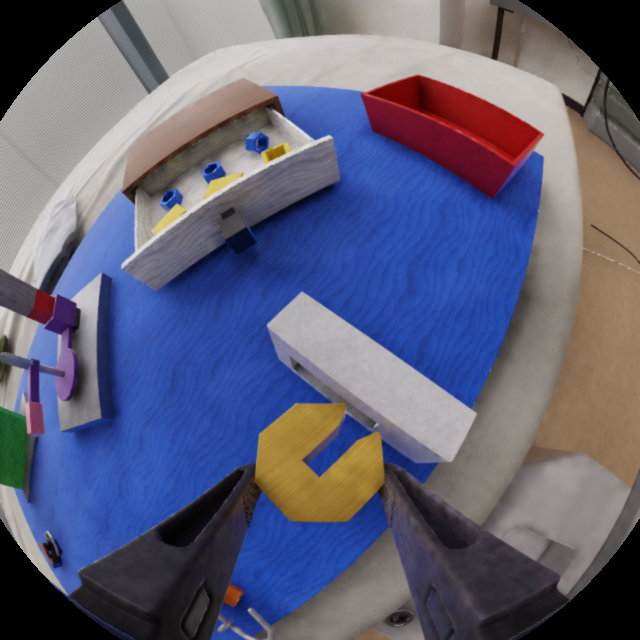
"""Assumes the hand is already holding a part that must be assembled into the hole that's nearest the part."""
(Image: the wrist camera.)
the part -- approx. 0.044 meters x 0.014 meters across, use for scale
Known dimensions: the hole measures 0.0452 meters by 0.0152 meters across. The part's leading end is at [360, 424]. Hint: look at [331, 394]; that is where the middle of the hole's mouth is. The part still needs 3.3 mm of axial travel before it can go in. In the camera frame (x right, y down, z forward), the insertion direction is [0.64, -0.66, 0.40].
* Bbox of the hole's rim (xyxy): [289, 355, 379, 429]
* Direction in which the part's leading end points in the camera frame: [0.71, -0.54, 0.46]
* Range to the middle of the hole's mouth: 10.9 cm
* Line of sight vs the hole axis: 77°
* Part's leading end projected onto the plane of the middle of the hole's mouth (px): [365, 417]
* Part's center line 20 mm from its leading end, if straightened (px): [327, 463]
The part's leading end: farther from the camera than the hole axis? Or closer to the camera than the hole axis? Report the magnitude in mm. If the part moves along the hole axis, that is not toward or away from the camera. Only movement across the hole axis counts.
3.8 mm closer
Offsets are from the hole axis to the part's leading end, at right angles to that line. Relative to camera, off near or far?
Near
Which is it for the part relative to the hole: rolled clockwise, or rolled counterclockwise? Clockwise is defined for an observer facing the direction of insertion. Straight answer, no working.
Counterclockwise
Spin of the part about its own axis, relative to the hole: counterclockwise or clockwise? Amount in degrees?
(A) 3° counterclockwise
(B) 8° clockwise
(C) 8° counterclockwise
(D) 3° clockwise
C
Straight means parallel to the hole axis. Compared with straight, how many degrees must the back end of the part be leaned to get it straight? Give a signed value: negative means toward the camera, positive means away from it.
+6°
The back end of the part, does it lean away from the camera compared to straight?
No
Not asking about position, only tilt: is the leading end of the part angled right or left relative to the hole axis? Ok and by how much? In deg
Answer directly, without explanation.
6° right
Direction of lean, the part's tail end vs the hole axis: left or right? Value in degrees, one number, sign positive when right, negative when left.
-6
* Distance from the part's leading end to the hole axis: 17.1 mm
